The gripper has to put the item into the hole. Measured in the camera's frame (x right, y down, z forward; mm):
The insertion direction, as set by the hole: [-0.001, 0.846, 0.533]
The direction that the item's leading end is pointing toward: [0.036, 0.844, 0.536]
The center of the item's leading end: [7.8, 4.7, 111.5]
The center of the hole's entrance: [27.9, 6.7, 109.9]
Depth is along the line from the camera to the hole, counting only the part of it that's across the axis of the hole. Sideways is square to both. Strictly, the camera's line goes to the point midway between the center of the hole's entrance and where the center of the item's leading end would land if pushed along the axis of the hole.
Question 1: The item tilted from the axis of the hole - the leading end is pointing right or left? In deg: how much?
right, 2 deg

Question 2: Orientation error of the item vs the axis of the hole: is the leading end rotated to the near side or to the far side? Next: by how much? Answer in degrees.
far side, 1 deg

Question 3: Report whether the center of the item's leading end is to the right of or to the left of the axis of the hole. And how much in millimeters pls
left, 20.2 mm
